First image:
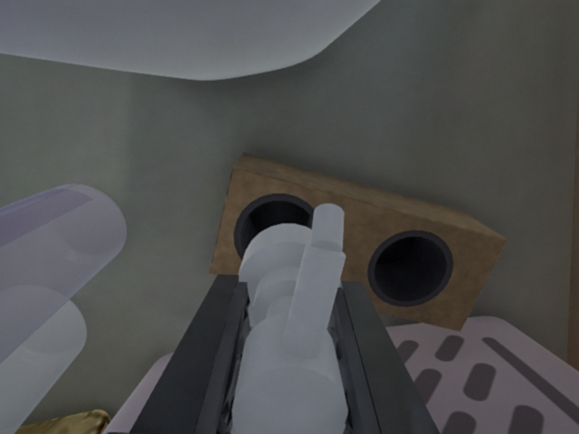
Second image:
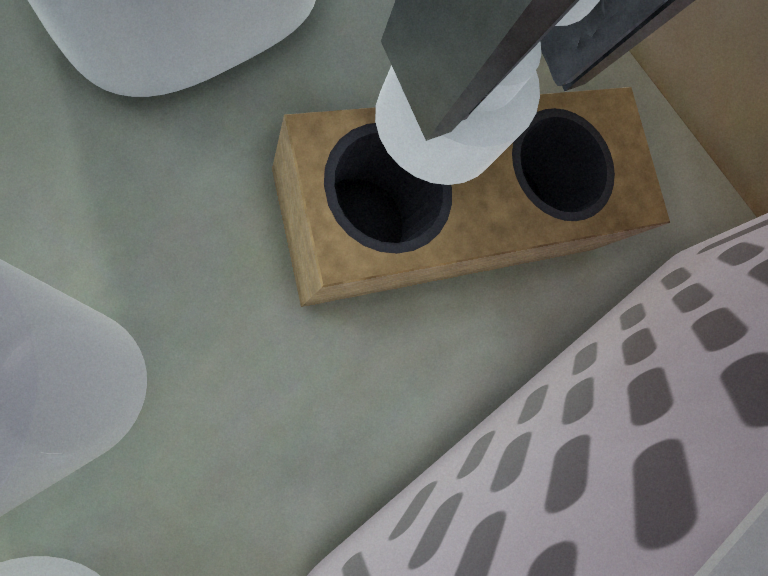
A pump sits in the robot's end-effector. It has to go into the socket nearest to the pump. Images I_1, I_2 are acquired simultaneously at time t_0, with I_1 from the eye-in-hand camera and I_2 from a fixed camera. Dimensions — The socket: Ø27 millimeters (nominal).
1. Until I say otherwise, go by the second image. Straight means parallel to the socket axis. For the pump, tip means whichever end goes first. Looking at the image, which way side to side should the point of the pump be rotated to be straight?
Left
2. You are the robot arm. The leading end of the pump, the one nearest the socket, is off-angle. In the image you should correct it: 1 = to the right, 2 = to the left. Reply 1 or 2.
2
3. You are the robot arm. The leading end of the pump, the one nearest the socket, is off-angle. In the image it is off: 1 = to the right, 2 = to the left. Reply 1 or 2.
1
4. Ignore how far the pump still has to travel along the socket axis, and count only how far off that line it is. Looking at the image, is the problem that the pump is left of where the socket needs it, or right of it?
It's right of it.
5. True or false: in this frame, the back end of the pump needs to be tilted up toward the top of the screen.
False
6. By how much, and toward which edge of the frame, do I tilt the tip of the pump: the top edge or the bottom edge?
5° toward the top edge
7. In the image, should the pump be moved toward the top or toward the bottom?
Bottom
